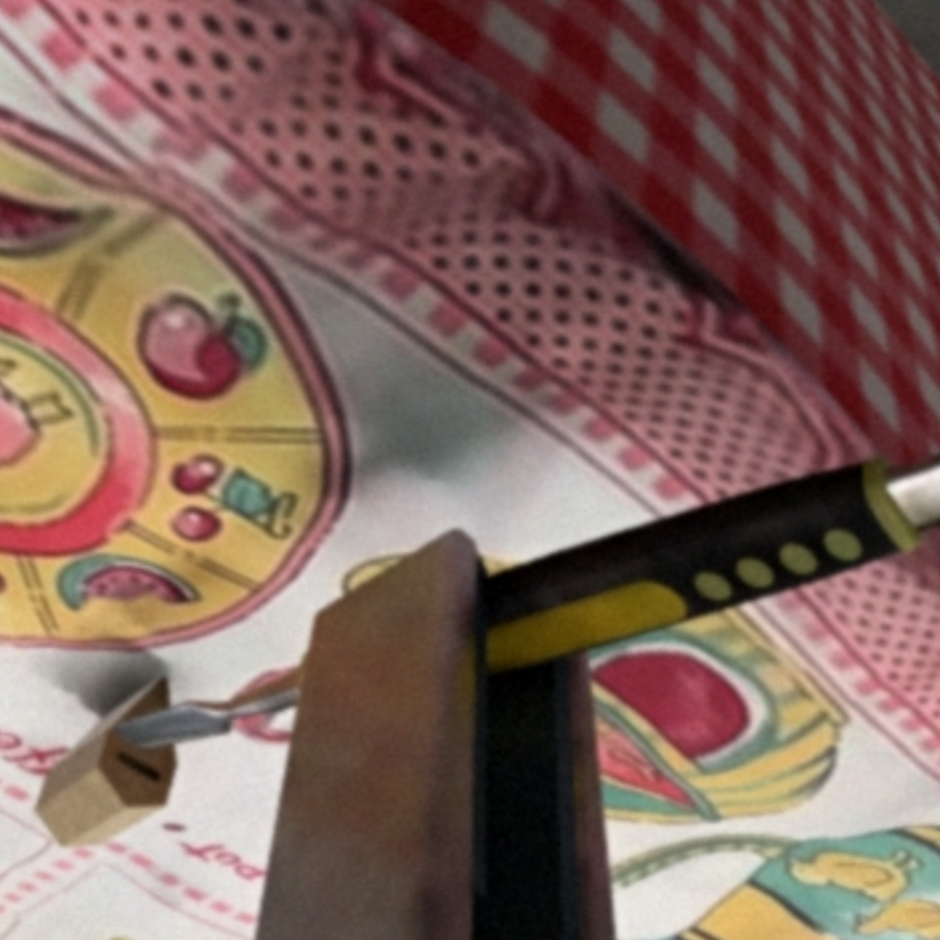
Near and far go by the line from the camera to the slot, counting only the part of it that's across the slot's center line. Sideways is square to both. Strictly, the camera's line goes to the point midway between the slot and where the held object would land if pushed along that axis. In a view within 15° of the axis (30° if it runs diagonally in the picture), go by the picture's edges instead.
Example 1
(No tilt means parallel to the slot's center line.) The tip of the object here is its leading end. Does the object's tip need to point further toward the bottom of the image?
Yes
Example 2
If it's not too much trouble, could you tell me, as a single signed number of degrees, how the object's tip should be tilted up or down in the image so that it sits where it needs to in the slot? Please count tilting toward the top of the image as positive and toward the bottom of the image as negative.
-9°
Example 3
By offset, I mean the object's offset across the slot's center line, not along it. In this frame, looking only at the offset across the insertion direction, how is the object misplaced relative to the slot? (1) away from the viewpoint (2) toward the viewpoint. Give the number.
2
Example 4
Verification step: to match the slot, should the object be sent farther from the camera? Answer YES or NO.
YES
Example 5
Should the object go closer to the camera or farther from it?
Farther
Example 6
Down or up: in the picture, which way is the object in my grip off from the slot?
up
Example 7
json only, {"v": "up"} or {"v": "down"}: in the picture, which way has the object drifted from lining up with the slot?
{"v": "up"}
